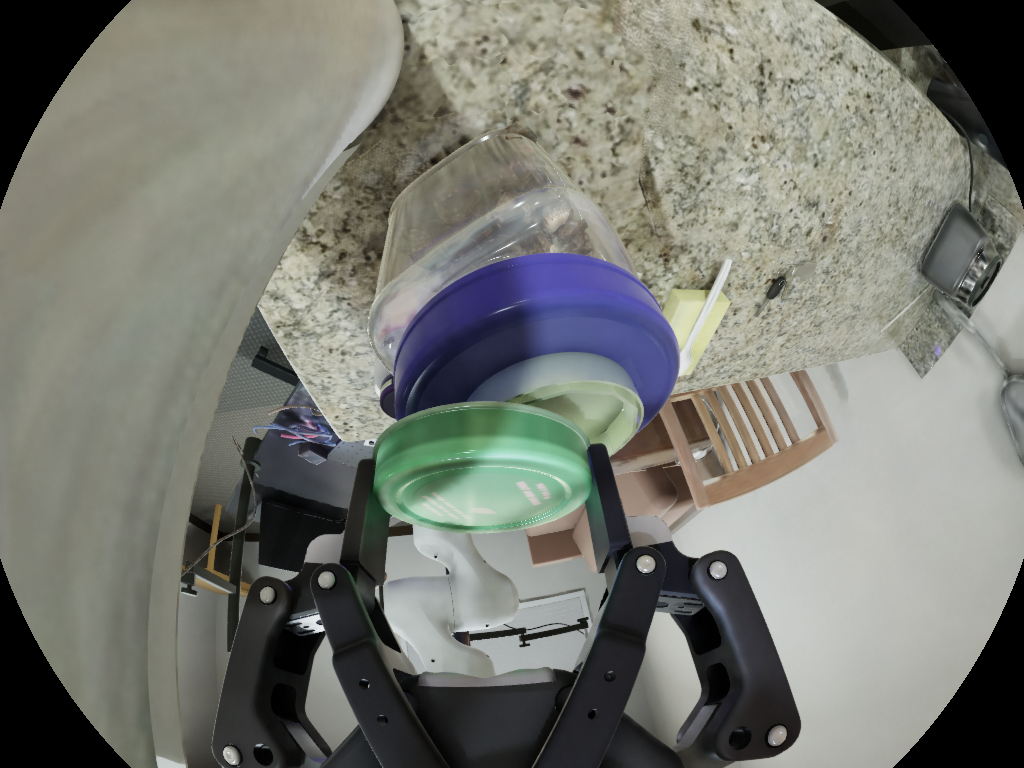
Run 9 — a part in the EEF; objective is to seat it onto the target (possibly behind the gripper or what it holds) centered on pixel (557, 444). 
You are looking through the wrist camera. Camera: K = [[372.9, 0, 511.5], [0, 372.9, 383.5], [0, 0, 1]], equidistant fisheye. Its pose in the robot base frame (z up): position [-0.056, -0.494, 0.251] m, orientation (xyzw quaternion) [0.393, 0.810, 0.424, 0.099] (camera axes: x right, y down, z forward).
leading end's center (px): (482, 464)
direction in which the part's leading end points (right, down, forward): [-0.07, -0.78, 0.62]
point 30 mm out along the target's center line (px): (578, 521)
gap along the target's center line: 5.8 mm
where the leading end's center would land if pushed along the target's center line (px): (480, 449)
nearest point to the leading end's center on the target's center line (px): (561, 458)
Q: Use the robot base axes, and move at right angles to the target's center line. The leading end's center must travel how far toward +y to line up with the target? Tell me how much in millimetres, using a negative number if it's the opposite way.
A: 23.6
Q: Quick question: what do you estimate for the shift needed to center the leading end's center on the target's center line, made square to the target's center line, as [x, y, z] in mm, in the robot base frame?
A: [-15.3, 23.6, 0.0]
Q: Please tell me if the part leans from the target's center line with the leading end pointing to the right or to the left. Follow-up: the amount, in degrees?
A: 6° right
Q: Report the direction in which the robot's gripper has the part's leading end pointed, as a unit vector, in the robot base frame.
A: [-0.07, 0.07, -0.99]
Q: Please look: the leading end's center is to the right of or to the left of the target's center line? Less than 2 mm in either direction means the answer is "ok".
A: left
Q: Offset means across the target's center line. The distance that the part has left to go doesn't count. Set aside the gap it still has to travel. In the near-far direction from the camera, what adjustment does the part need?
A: Move it farther from the camera.
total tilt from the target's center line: 6°
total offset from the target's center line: 28.2 mm
